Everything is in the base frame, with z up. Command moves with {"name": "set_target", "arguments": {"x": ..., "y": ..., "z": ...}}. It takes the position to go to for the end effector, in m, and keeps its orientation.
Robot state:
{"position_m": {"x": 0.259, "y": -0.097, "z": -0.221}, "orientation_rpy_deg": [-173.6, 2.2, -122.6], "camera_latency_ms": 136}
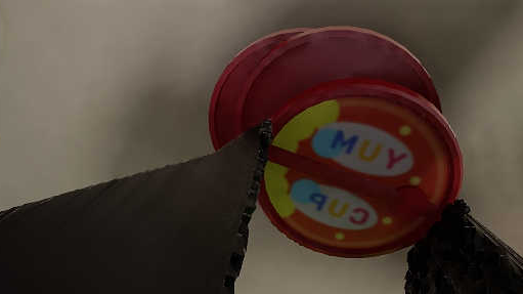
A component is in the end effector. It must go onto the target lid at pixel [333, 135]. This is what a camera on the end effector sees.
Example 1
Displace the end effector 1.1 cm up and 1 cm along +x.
{"name": "set_target", "arguments": {"x": 0.269, "y": -0.097, "z": -0.210}}
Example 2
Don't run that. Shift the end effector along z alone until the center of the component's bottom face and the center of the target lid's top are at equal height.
{"name": "set_target", "arguments": {"x": 0.259, "y": -0.097, "z": -0.223}}
